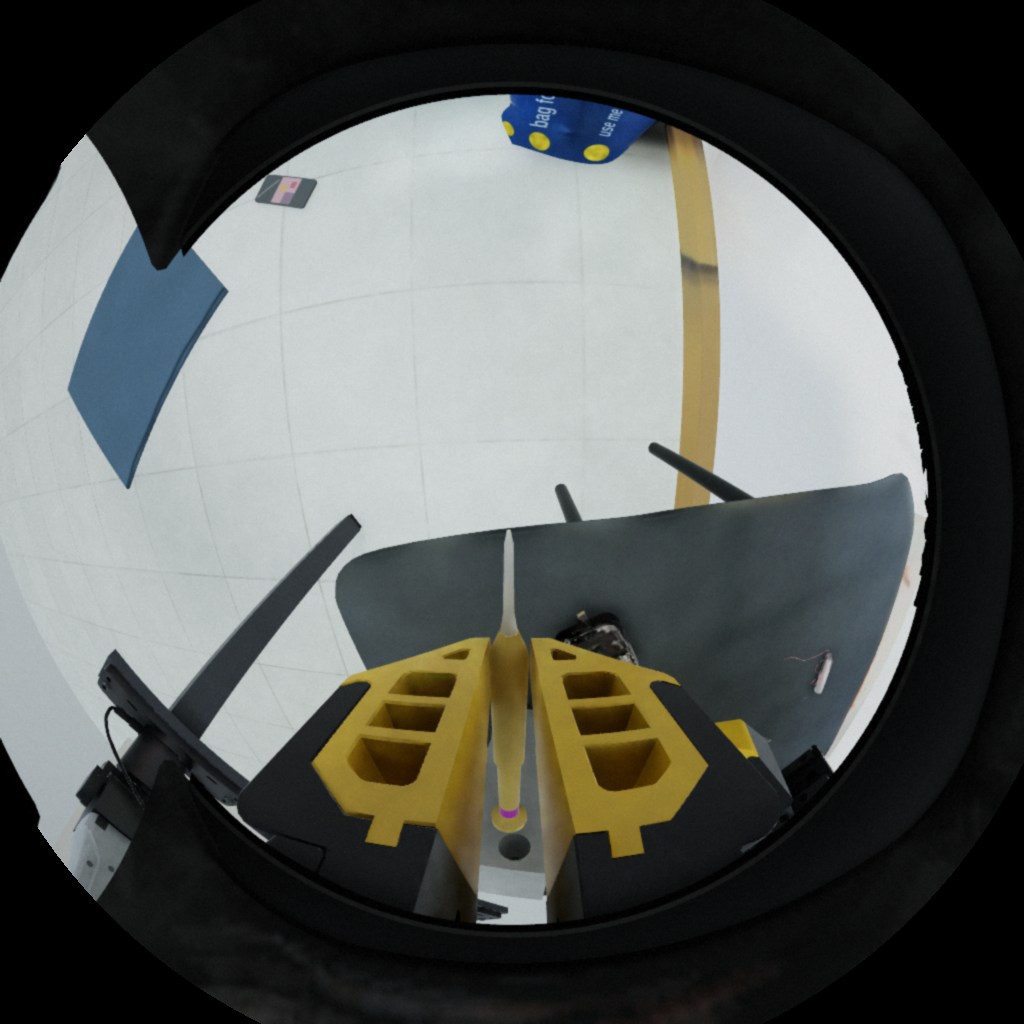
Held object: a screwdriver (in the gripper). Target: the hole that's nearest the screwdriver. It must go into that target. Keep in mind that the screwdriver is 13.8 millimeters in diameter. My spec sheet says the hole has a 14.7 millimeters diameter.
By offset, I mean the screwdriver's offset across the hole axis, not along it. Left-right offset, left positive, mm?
1.9 mm
